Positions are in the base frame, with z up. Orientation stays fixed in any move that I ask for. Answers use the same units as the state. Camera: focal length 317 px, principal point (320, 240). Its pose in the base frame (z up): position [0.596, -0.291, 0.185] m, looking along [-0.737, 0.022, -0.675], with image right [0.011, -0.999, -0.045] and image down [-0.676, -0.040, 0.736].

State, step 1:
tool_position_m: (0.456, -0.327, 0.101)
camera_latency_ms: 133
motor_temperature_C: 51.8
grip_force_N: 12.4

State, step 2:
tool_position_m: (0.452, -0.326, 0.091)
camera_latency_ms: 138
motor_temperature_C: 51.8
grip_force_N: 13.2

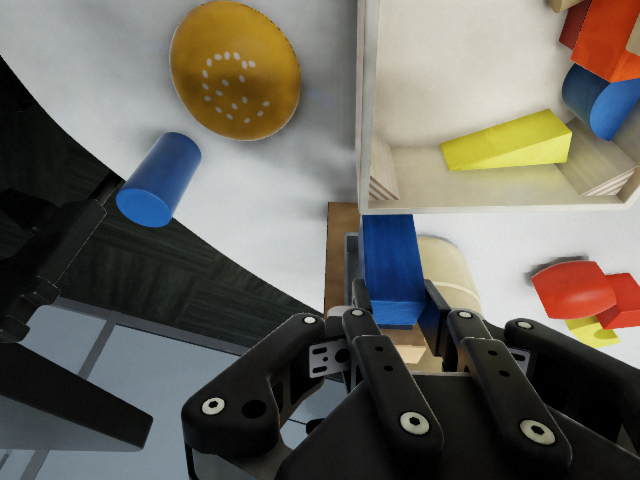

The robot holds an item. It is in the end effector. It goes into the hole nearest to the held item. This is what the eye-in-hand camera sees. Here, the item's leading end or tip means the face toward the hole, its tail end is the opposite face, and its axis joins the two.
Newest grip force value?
13.2 N
